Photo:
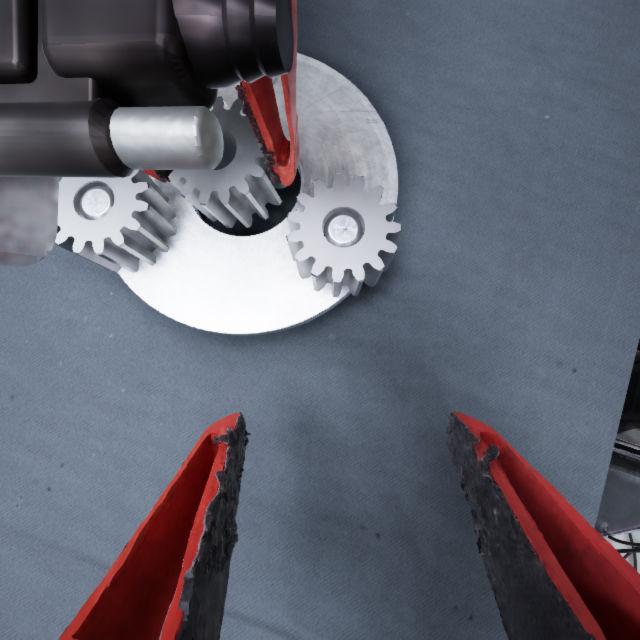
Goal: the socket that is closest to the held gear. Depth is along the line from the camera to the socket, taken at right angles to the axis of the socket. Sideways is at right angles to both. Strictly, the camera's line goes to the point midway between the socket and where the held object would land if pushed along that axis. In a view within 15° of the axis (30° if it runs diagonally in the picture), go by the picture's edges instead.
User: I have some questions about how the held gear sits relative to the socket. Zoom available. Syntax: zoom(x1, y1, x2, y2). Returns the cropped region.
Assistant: zoom(150, 90, 370, 310)
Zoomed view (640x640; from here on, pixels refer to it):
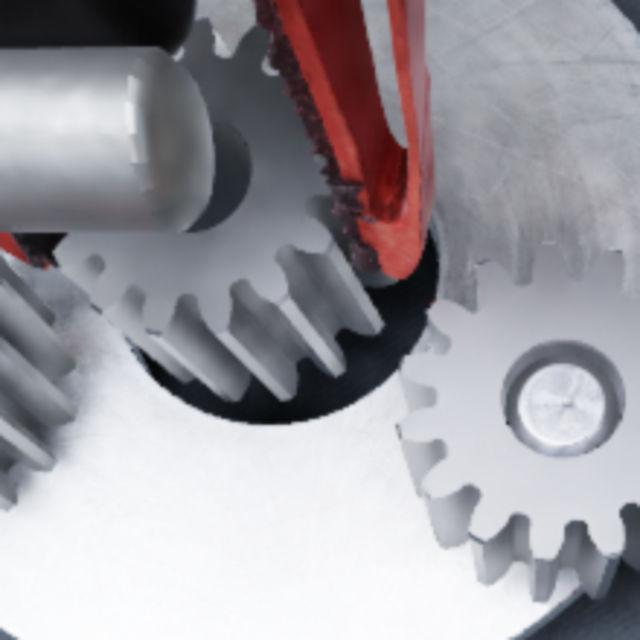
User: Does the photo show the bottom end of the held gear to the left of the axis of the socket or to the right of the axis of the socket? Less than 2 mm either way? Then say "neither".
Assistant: neither
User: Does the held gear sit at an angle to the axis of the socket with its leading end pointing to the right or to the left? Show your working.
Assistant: Leading end at (264, 266)
10 mm back along its center line: (239, 234)
If it were straight, that would be at (248, 230)
The difference has a component of 9.1 px to the left
At about 7.11 px/mm, that's 9.1 / 7.11 = 1.3 mm
Its top leans asin(1.3 / 10) = 7° that way, so its leading end points to the right
Answer: Right
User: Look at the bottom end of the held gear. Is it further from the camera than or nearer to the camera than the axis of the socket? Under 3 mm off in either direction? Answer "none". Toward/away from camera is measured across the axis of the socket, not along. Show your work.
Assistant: Leading end at (264, 266), socket at (275, 266)
Gap along the axis ≈ 4.0 mm
Pushed straight in, it lands at (270, 280)
Its miss has a component of 10.6 px nearer to the camera
Scale that way ≈ 6.07 px/mm
Offset = 10.6 / 6.07 = 1.7 mm
Answer: none
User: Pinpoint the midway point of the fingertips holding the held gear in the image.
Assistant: (226, 211)
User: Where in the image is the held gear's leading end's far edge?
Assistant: (211, 149)
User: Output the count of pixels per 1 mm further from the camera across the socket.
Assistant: 6.1
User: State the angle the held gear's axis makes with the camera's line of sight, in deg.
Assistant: 32
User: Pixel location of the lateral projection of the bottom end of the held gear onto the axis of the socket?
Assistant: (269, 253)
